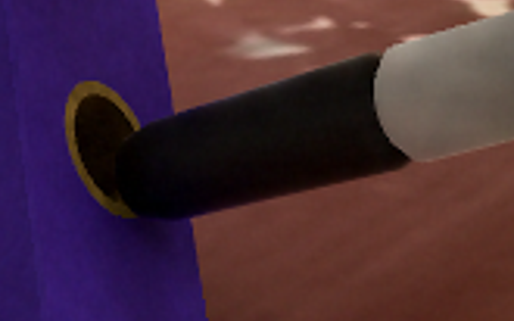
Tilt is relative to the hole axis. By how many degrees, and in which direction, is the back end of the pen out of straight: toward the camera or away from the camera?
6.1°, toward the camera
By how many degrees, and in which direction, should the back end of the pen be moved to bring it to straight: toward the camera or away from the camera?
6.1°, away from the camera
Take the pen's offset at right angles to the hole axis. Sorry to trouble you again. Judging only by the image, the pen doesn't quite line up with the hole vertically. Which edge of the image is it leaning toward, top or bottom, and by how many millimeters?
Bottom, 3.3 mm
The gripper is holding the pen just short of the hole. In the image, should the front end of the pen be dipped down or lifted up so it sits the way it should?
down
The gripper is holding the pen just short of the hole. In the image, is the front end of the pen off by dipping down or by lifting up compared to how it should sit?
up
